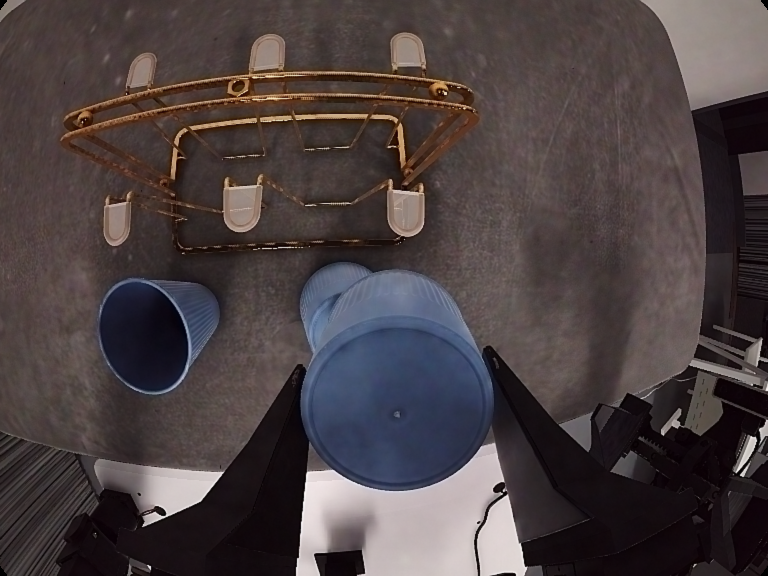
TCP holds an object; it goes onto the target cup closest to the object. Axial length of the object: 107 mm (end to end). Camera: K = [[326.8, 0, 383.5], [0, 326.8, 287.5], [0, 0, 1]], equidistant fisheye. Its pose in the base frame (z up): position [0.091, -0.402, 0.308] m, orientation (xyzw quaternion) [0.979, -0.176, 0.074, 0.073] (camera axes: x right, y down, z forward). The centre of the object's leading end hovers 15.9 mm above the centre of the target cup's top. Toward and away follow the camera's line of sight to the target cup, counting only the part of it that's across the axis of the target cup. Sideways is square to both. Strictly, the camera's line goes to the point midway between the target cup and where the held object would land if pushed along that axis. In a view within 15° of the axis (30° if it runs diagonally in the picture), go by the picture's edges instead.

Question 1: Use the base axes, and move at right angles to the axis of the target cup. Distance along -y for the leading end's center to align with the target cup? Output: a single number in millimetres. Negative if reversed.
-8
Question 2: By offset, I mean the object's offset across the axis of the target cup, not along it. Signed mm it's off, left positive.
-22 mm
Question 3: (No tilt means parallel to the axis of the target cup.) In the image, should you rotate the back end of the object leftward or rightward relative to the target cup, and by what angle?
Rightward, 8.3°
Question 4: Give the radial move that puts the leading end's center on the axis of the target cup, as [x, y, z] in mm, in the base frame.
[-23.1, 8.3, 0.0]
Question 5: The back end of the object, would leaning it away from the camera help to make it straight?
Yes
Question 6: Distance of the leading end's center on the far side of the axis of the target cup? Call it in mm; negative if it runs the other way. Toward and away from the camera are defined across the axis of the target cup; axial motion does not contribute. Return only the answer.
11
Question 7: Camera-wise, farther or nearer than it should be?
Farther
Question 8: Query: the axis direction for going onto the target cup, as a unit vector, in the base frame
[0.00, 0.00, -1.00]
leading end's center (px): (395, 340)
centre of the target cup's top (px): (352, 335)
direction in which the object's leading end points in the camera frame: [0.03, -0.04, 1.00]
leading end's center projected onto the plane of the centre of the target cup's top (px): (390, 333)
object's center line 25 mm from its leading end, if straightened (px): (405, 353)
